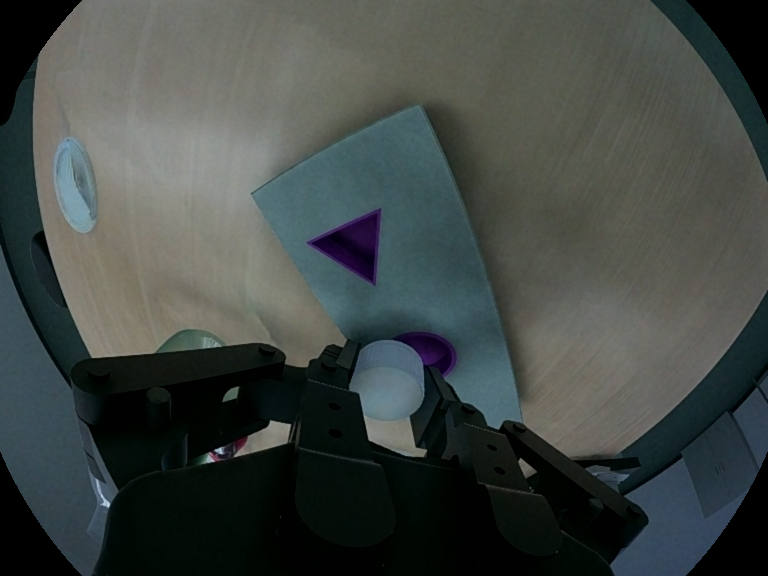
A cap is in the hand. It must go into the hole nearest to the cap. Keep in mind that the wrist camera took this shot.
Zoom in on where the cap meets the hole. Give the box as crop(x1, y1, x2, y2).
crop(280, 290, 480, 490)
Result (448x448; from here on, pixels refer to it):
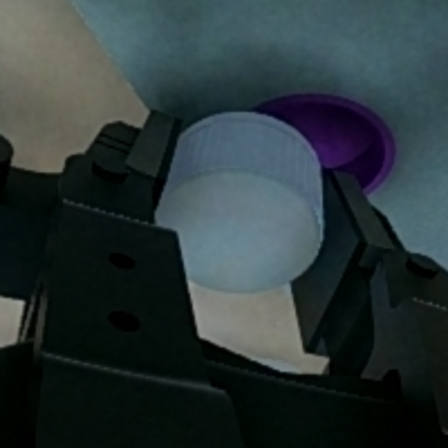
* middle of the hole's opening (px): (309, 157)
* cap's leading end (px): (242, 178)
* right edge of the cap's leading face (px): (321, 181)
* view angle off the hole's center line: 47 degrees
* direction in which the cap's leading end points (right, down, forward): [0.08, -0.32, 0.94]
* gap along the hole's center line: 0.0105 m
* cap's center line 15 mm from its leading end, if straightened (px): (236, 240)
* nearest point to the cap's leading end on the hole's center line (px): (309, 196)
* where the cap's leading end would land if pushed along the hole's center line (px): (246, 140)
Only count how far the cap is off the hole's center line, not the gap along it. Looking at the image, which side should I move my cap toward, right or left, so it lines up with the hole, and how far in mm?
Right, 13.2 mm
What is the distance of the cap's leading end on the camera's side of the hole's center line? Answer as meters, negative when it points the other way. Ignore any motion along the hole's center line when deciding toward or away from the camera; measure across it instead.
0.0044
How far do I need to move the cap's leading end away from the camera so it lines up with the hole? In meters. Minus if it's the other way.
0.0044
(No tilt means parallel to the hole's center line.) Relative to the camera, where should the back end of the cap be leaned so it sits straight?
Away from the camera
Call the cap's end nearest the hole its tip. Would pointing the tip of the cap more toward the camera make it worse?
No
